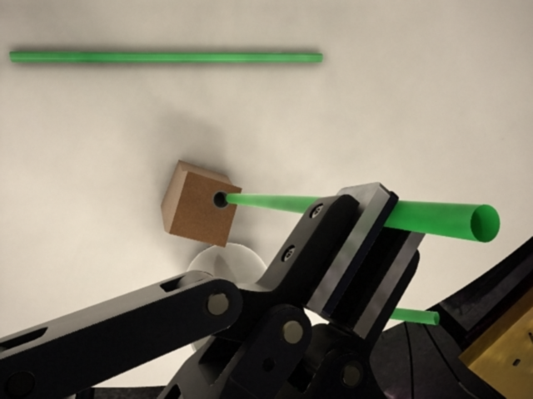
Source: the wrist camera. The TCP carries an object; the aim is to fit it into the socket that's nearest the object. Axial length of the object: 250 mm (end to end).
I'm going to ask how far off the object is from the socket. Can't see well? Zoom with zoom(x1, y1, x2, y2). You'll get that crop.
zoom(170, 140, 270, 240)
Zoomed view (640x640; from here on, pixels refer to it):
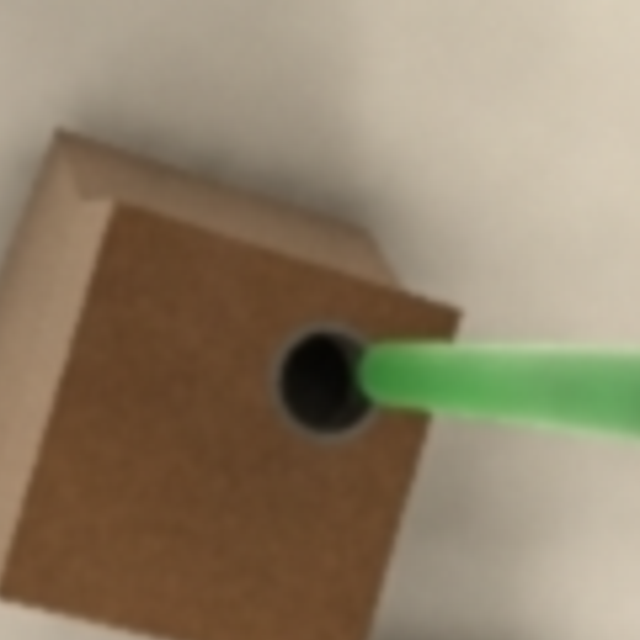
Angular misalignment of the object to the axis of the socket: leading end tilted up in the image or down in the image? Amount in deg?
0°
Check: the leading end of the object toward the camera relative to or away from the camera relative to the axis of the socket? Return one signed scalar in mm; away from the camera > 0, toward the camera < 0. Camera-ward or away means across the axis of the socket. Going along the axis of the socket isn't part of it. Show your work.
Leading end at [389, 373], socket at [328, 382]
Gap along the axis ≈ 22.4 mm
Pushed straight in, it lands at [332, 365]
Its miss has a component of 1.5 px away from the camera
Scale that way ≈ 7.25 px/mm
Offset = 1.5 / 7.25 = 0.2 mm
Answer: 0.2
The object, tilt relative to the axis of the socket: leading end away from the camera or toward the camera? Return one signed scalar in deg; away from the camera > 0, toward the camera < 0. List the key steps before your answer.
If it were straight, the object would be seen about 20° from end-on
It's seen about 12° from end-on
Its tail end leans 20 - 12 = 8° toward the camera, so its leading end points away from the camera
Answer: 8
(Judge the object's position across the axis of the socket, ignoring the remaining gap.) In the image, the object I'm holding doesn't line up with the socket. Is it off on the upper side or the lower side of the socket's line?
upper
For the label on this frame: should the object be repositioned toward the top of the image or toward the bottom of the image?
Bottom
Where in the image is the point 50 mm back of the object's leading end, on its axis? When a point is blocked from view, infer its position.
[488, 383]
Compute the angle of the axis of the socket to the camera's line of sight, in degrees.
18°
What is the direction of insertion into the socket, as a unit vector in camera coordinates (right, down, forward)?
[-0.41, -0.05, 0.91]
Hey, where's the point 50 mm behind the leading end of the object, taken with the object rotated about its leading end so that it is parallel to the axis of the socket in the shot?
[545, 393]
